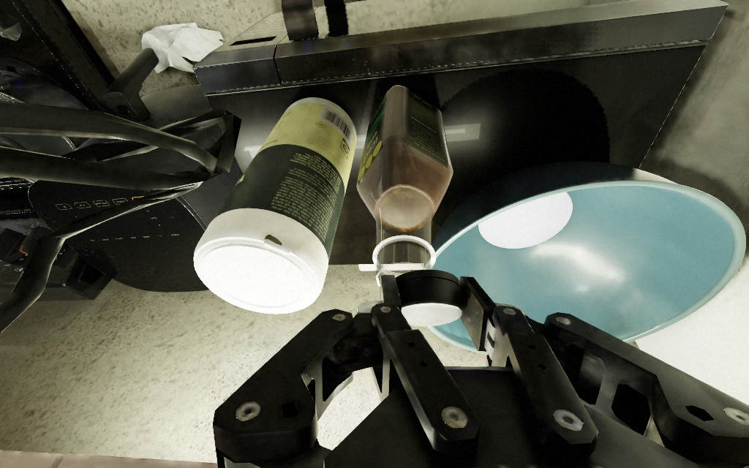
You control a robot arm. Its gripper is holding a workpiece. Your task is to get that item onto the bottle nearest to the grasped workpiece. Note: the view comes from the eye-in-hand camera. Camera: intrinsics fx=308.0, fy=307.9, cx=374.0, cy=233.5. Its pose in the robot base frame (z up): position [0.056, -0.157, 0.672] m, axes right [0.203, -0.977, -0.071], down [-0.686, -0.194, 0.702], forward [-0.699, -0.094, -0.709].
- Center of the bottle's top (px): x=403, y=279
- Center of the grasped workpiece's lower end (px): x=424, y=284
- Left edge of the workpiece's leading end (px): x=389, y=286
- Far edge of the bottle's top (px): x=404, y=295
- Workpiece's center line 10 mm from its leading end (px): x=425, y=301
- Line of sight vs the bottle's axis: 53°
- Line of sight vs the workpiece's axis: 65°
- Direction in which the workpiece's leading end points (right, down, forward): [0.00, -0.82, 0.57]
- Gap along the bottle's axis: 5.8 mm
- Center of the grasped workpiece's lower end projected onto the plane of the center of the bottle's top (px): x=423, y=276
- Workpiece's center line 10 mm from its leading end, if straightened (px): x=424, y=299
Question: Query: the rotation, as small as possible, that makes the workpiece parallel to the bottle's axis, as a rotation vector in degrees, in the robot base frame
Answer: [-6, 10, 0]
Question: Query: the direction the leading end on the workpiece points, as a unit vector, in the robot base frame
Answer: [0.17, 0.11, -0.98]
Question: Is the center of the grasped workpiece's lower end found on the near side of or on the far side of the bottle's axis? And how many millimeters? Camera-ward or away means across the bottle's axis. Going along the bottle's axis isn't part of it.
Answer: 3.1 mm to the near side
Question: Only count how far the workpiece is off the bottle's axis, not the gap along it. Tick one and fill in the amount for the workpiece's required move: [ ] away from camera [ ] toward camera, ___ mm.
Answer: Away from camera, 3.1 mm
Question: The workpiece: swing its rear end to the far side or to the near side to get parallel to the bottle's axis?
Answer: Near side
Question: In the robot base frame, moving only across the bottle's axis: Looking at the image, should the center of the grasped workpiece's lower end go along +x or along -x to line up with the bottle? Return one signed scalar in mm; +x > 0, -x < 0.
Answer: -6.4
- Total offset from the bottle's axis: 12.0 mm
